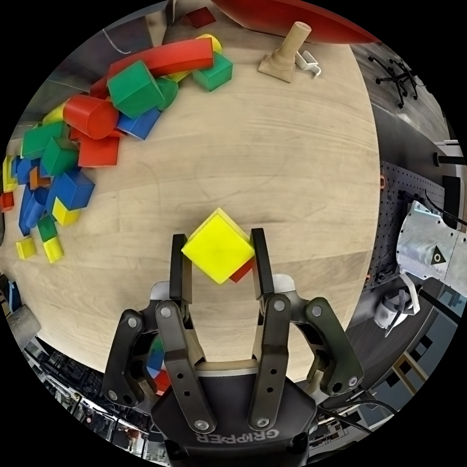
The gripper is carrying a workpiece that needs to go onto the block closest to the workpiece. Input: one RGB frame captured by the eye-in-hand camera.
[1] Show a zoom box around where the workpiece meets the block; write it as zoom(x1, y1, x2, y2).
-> zoom(110, 150, 270, 310)
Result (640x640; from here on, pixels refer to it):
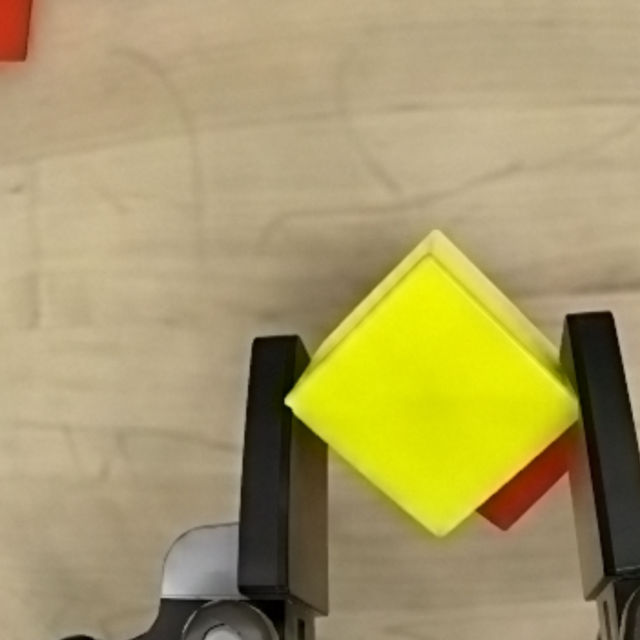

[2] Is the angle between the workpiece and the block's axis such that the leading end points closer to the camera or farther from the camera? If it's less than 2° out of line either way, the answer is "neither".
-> neither

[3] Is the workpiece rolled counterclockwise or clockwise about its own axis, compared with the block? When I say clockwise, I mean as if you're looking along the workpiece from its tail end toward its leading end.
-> clockwise

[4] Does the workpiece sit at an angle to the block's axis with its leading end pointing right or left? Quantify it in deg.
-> 0.6° right

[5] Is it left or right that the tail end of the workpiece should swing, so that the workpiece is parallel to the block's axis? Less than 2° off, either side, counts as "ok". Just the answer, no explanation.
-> ok

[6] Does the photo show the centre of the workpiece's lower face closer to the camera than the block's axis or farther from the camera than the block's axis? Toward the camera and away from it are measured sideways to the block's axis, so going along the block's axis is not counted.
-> closer

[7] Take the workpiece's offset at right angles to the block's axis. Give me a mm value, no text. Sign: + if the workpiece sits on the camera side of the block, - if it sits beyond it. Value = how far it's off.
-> 21.4
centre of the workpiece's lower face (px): [439, 346]
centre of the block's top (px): [498, 442]
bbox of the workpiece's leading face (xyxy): [321, 226, 558, 455]
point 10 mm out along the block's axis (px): [502, 465]
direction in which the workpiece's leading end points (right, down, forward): [-0.05, -0.26, 0.96]
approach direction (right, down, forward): [-0.06, -0.26, 0.96]
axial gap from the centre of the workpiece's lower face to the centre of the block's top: 5.2 mm
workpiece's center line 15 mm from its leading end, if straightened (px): [438, 374]
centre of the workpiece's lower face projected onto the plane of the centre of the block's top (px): [439, 338]
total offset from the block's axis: 23.3 mm
